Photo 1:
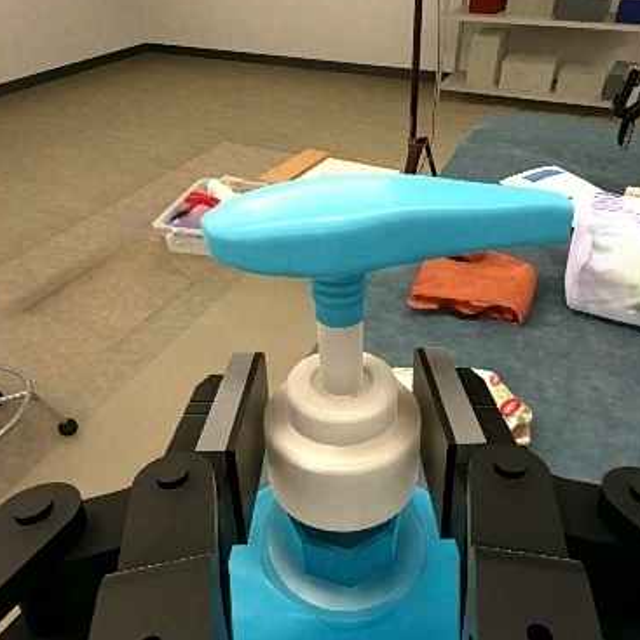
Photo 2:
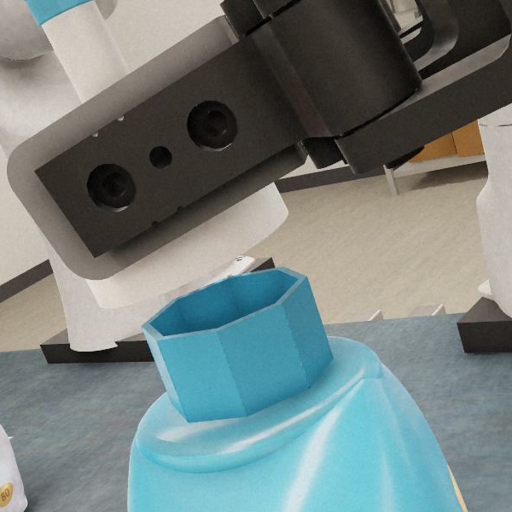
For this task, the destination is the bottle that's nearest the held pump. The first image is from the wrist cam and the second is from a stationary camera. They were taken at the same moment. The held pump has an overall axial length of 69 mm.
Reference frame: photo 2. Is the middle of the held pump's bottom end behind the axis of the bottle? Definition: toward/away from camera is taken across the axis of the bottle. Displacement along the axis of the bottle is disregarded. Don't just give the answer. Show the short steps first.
Photo 2: leading end at (193, 256), bottle at (223, 301)
Photo 1: leading end at (343, 467), bottle at (343, 496)
Let g be the gap along the axis, d the offset away from photo 2's camera, and s the offset to the right in photo 2
s ≈ -2.1 mm
In photo 2 it looks 8.8 mm out along the axis: 0.96 g + 0.27 d = 8.8
In photo 1 it looks 0.3 mm across the axis (right is positive): 0.97 d + 0.26 s = 0.3
Solving: g = 8.9 mm, d = 0.9 mm
Final answer: yes
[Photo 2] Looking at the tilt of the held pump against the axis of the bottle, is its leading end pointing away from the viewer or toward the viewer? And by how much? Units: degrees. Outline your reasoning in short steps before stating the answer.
If it were straight, the held pump would be seen about 77° from end-on
It's seen about 79° from end-on
Its upper end leans 79 - 77 = 2° away from the viewer, so its leading end points toward the viewer
Final answer: toward, 2°
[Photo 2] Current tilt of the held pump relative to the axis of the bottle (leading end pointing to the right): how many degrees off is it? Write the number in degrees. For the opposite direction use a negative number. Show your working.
Leading end at (193, 256)
30 mm back along its center line: (108, 91)
If it were straight, that would be at (129, 82)
The difference has a component of 23.2 px to the left
At about 6.31 px/mm, that's 23.2 / 6.31 = 3.7 mm
Its upper end leans asin(3.7 / 30) = 7° that way, so its leading end points to the right
Final answer: 7
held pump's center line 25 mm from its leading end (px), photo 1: (341, 385)
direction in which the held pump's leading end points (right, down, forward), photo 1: [0.02, 0.86, 0.51]
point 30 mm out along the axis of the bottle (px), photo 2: (162, 133)
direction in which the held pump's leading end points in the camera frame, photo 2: [0.41, 0.86, 0.31]
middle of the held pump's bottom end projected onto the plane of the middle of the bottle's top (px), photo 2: (211, 304)
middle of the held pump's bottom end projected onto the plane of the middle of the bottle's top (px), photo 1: (344, 488)
